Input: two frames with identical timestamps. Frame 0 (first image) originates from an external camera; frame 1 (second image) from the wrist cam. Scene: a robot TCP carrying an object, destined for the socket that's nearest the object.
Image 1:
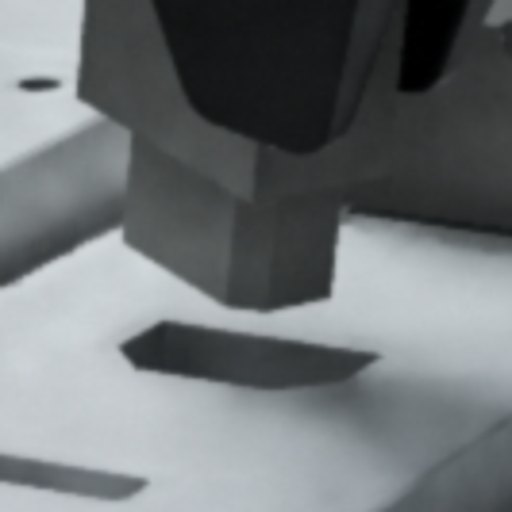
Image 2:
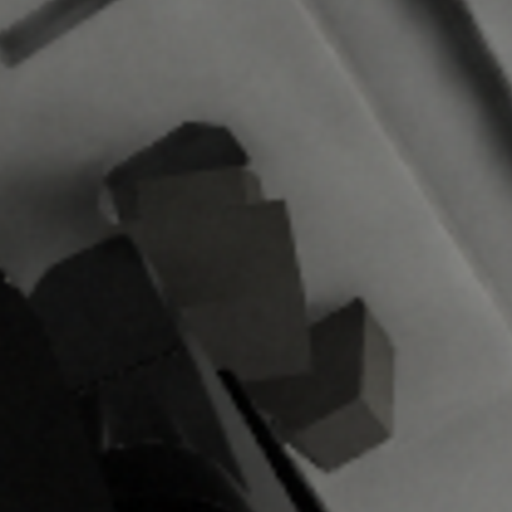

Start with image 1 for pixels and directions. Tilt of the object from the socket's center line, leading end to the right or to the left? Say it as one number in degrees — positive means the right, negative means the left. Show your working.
Leading end at (218, 264)
10 mm back along its center line: (230, 138)
If it were straight, that would be at (212, 133)
The difference has a component of 18.0 px to the right
At about 13.98 px/mm, that's 18.0 / 13.98 = 1.3 mm
Its tail end leans asin(1.3 / 10) = 7° that way, so its leading end points to the left
Answer: -7
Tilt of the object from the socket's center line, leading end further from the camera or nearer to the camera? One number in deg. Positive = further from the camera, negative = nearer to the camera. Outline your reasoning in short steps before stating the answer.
If it were straight, the object would be seen about 72° from end-on
It's seen about 66° from end-on
Its tail end leans 72 - 66 = 6° nearer to the camera, so its leading end points further from the camera
Answer: 6
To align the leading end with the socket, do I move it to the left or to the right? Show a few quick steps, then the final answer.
Leading end at (218, 264), socket at (239, 357)
Gap along the axis ≈ 6.8 mm
Pushed straight in, it lands at (221, 352)
Its miss has a component of 17.1 px to the left
Scale that way ≈ 13.74 px/mm
Offset = 17.1 / 13.74 = 1.2 mm
Answer: Right
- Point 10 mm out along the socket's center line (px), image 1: (233, 227)
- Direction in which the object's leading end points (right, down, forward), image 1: [-0.13, 0.87, 0.47]
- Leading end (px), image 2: (192, 199)
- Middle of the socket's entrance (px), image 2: (166, 174)
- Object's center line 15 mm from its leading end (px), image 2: (203, 280)
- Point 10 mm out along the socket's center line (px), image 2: (184, 219)
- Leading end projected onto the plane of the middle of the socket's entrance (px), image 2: (180, 169)
